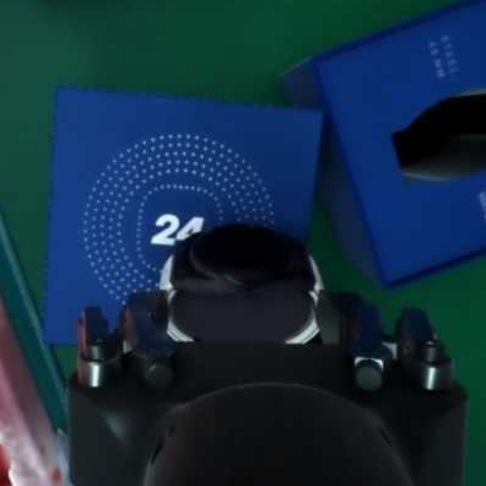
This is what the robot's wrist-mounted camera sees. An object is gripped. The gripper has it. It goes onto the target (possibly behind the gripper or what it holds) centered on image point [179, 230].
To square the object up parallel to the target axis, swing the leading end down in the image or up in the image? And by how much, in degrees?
Down, 20 deg
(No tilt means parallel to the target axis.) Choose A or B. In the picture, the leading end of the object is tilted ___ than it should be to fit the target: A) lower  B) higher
B
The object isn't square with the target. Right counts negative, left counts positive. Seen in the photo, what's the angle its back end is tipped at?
4°
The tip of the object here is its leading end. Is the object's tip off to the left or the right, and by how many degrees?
The right, 4°
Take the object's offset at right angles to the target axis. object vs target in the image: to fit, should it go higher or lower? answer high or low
low
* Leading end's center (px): (239, 228)
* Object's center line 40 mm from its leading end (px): (244, 281)
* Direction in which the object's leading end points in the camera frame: [0.03, -0.48, 0.88]
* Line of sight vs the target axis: 12 deg
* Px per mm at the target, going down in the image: 2.0
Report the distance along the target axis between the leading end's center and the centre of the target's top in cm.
Unclear from nearly end-on: roughly 0 to 2.5 cm. A side view would settle it.
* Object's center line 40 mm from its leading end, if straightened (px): (251, 248)
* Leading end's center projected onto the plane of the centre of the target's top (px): (237, 224)
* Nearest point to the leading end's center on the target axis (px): (179, 234)
